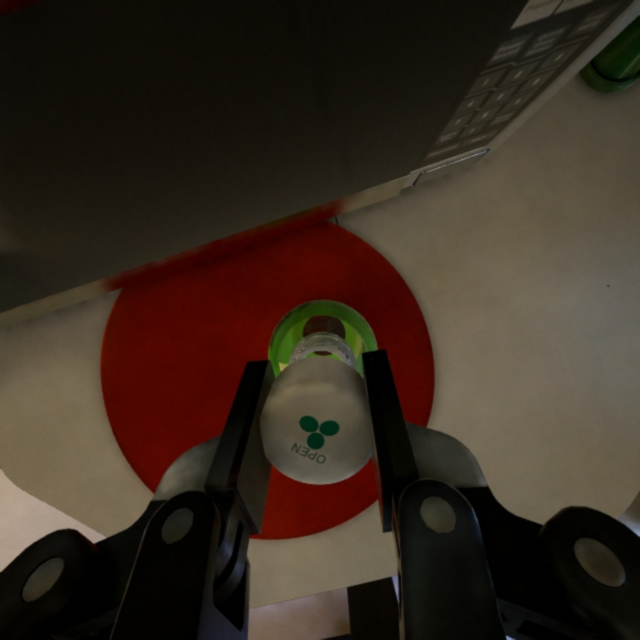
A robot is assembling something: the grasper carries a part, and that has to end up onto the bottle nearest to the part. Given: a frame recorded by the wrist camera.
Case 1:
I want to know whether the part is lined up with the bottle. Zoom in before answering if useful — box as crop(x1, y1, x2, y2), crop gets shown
crop(250, 320, 420, 490)
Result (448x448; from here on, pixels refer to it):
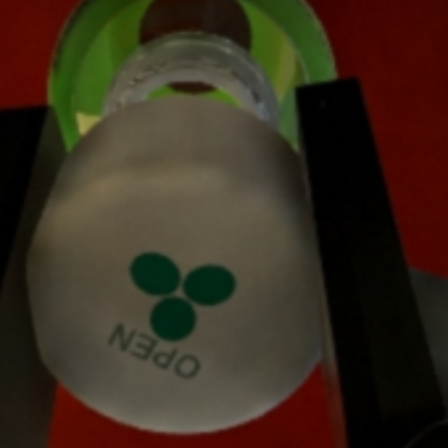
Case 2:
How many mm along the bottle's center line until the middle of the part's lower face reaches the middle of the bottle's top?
Unclear from nearly end-on: probably 24 to 37 mm. A look from the side would settle it.
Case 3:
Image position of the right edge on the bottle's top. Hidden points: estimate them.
x=269, y=146
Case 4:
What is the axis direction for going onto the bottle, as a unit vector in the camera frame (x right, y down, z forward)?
[0.02, -0.03, 1.00]
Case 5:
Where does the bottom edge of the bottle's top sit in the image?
x=189, y=225
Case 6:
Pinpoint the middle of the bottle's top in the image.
x=189, y=146
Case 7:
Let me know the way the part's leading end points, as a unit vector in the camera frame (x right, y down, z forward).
[0.05, -0.27, 0.96]
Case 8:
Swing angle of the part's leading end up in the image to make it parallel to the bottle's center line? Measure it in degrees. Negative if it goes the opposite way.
-14
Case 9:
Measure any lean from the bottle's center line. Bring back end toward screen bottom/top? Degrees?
Toward screen top, 14°
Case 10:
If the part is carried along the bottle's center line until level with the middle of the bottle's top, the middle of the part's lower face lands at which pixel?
x=188, y=147
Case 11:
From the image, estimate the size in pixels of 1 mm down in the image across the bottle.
6.4
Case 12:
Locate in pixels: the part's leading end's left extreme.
x=54, y=209
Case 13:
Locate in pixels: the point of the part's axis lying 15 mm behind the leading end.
x=177, y=295
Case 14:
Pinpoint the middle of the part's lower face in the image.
x=184, y=212
